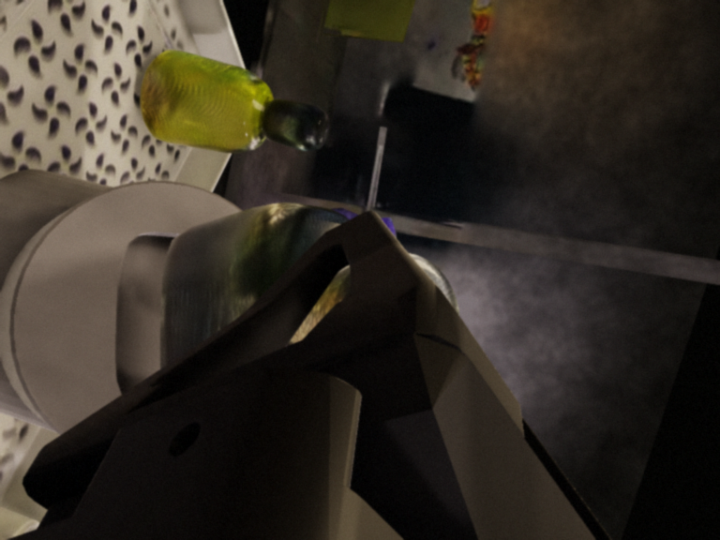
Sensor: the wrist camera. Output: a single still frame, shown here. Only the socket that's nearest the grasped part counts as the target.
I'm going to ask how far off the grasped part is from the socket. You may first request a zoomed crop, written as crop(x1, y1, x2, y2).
crop(60, 170, 400, 510)
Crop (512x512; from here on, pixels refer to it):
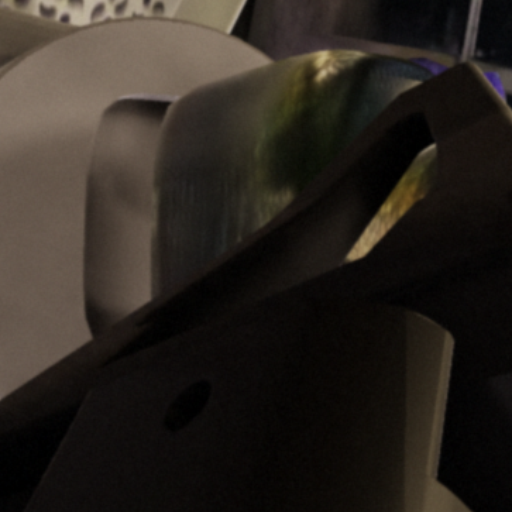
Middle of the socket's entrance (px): (171, 226)
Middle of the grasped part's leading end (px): (226, 225)
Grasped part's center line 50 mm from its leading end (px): (342, 228)
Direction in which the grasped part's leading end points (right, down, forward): [-0.63, 0.06, 0.77]
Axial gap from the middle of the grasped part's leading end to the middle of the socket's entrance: 18 mm
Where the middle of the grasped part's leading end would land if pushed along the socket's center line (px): (196, 224)

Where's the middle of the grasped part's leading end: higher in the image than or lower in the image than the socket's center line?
Higher

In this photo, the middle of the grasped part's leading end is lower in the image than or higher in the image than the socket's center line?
Higher

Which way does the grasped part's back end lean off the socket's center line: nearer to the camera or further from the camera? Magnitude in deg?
Further, 1°

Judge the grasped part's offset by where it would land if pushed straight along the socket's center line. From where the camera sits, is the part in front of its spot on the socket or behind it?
behind

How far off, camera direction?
6 mm too far from the camera.
